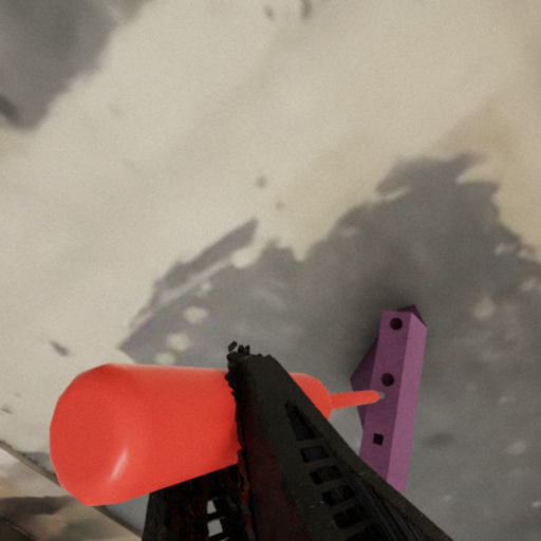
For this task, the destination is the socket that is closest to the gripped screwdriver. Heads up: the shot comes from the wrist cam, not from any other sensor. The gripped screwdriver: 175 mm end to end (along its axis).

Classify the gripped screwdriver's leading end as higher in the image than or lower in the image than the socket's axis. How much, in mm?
8.5 mm lower

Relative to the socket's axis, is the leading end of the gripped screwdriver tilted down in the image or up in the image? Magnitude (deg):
8° up

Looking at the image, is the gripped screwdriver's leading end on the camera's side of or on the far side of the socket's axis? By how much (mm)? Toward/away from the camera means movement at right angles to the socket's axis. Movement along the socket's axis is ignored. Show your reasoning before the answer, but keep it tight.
Leading end at (381, 395), socket at (387, 379)
Gap along the axis ≈ 16.7 mm
Pushed straight in, it lands at (392, 399)
Its miss has a component of 11.9 px towards the camera
Scale that way ≈ 1.88 px/mm
Offset = 11.9 / 1.88 = 6.3 mm
=> 6.3 mm to the camera's side

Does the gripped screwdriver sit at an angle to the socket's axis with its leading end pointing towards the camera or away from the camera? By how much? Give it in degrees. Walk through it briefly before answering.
Leading end at (381, 395)
50 mm back along its center line: (345, 400)
If it were straight, that would be at (342, 378)
The difference has a component of 10.4 px towards the camera
At about 2.31 px/mm, that's 10.4 / 2.31 = 4.5 mm
Its back end leans asin(4.5 / 50) = 5° that way, so its leading end points away from the camera
=> 5° away

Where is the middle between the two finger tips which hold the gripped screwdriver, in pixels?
(217, 377)

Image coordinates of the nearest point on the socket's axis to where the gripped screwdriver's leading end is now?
(377, 374)
